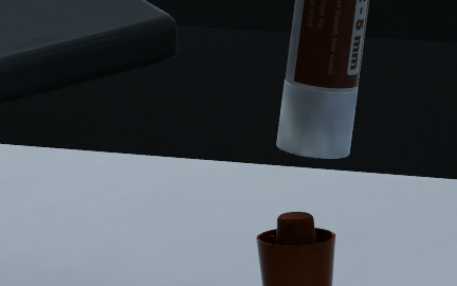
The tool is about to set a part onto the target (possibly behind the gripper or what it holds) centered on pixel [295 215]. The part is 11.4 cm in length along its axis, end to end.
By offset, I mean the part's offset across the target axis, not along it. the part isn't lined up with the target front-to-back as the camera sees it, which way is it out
back, away from the camera
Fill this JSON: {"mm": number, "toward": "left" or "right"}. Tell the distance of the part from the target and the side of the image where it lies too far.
{"mm": 4.7, "toward": "right"}
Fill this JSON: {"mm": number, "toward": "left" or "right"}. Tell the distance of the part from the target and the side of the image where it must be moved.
{"mm": 4.7, "toward": "left"}
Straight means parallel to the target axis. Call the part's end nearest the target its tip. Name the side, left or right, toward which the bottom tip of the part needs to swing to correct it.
right
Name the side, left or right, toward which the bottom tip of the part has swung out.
left
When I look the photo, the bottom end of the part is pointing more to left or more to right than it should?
left
